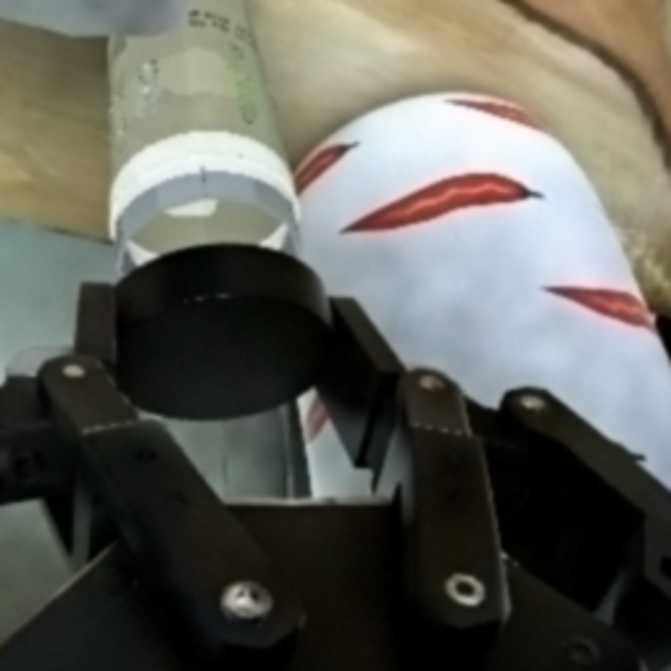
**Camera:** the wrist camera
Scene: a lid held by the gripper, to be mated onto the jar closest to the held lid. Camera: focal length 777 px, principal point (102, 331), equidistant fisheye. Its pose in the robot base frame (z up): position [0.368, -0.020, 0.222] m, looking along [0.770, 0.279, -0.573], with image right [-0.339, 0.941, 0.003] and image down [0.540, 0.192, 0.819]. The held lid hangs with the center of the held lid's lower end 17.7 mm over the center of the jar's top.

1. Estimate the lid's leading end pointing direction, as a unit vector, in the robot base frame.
[0.00, -0.01, -1.00]
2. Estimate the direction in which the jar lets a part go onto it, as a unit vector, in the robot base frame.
[0.00, 0.00, -1.00]
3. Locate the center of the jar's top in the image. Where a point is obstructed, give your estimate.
(209, 261)
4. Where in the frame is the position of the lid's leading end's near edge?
(206, 242)
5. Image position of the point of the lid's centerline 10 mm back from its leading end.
(219, 355)
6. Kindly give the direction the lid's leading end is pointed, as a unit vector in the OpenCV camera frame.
[-0.01, -0.82, 0.57]
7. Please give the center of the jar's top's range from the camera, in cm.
18.5 cm
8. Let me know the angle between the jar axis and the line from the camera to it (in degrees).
50 deg
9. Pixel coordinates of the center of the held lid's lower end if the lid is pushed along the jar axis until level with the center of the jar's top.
(207, 256)
